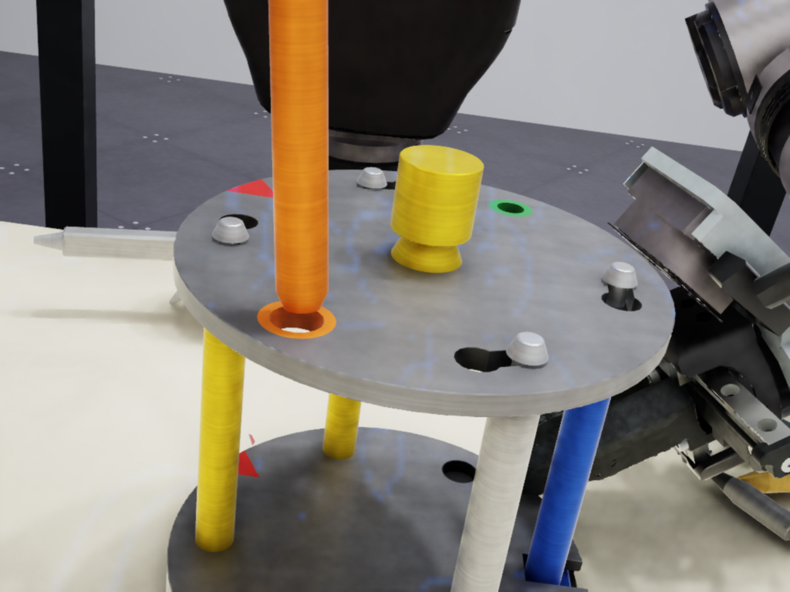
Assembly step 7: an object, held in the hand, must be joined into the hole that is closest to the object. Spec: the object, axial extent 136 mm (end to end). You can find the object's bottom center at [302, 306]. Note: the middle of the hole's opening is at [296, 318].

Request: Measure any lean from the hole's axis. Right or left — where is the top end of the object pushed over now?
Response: It is pushed over to the left.
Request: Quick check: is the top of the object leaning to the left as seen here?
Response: Yes.
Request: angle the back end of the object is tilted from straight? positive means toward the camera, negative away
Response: -6°
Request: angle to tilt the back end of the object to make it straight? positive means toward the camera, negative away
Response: +6°
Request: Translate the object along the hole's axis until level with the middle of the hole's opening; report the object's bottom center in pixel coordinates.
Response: [301, 319]
